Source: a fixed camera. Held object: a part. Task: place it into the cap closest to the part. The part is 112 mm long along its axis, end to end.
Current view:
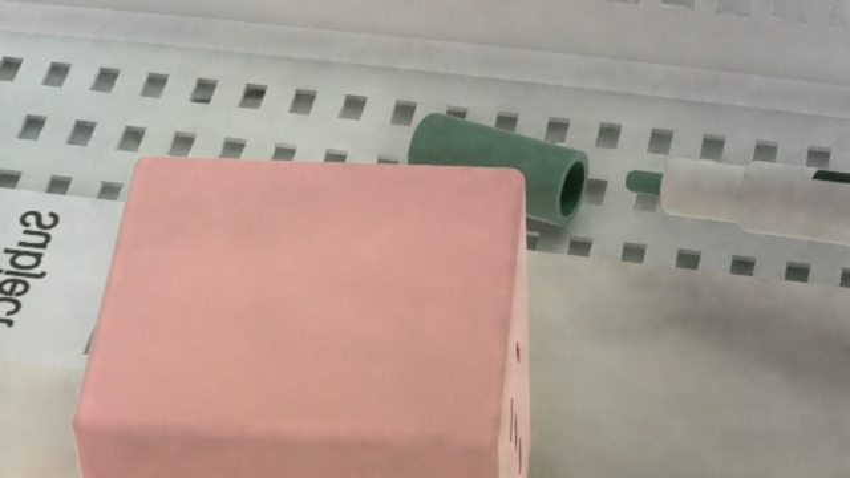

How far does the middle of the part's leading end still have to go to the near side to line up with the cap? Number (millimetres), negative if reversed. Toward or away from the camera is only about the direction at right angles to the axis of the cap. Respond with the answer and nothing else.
-7.1
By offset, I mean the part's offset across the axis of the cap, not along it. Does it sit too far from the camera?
No.
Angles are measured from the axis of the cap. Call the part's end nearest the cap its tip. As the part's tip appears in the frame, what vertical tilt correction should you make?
Tip tilted up
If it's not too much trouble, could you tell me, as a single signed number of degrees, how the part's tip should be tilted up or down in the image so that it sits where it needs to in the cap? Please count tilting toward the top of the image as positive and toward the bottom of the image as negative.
+7.2°
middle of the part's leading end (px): (626, 180)
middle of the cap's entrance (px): (572, 188)
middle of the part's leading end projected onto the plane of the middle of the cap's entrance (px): (564, 163)
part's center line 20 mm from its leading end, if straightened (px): (733, 209)
